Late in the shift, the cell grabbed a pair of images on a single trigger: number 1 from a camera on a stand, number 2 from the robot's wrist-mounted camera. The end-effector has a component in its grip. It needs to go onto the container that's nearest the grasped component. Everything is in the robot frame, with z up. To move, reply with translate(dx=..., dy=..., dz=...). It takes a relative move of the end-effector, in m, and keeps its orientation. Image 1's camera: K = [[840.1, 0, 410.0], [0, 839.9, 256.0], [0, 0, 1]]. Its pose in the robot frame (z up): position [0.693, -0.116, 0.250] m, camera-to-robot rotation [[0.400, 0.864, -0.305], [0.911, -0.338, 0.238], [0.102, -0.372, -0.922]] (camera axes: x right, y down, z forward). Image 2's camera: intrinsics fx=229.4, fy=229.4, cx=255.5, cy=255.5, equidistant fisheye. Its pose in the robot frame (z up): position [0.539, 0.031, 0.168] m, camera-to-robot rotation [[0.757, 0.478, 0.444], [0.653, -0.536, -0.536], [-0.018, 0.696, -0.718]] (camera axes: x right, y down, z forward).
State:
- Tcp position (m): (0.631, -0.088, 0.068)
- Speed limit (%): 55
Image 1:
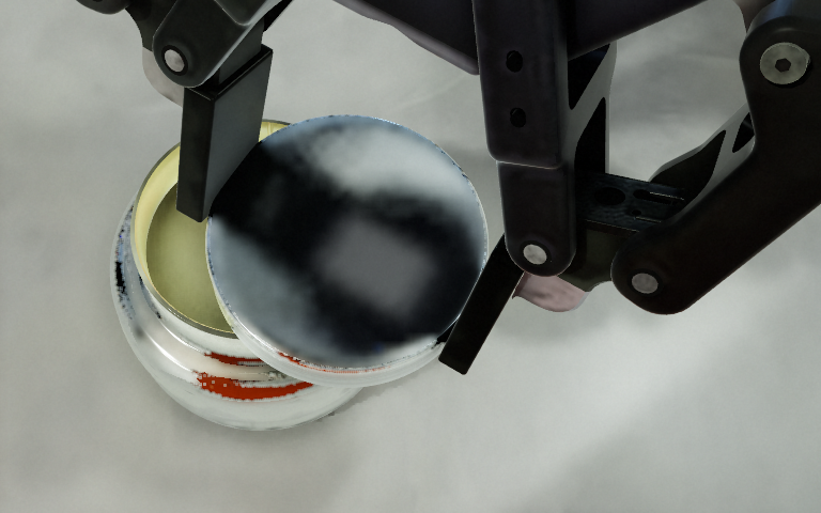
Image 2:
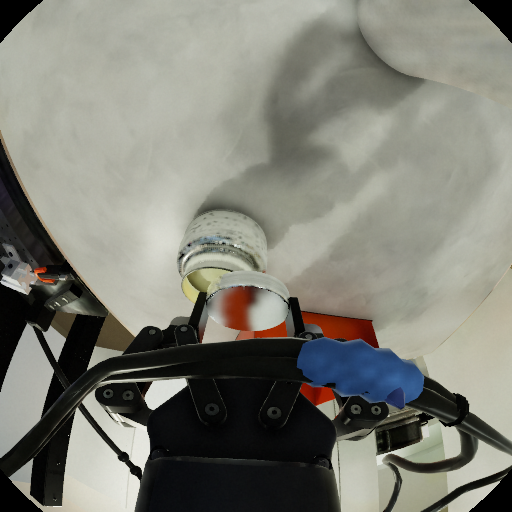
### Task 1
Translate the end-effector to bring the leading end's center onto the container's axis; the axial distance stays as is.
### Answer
translate(dx=-0.018, dy=-0.017, dz=0.000)
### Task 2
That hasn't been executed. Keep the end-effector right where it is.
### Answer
translate(dx=0.000, dy=0.000, dz=0.000)
